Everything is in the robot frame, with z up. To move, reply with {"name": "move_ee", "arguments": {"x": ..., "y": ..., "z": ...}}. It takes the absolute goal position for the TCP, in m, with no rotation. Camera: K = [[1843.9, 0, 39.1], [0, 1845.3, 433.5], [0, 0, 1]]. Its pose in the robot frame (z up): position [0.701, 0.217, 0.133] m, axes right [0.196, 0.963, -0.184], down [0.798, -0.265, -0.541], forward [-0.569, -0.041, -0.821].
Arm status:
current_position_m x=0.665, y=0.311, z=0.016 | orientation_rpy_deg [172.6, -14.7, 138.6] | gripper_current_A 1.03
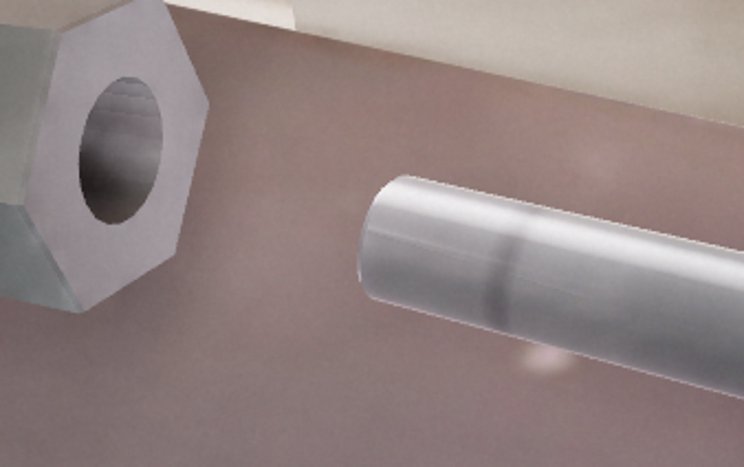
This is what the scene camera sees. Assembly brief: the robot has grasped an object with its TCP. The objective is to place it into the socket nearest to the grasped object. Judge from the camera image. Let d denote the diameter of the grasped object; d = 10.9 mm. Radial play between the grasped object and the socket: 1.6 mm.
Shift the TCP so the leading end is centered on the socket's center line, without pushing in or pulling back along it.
{"name": "move_ee", "arguments": {"x": 0.662, "y": 0.314, "z": 0.017}}
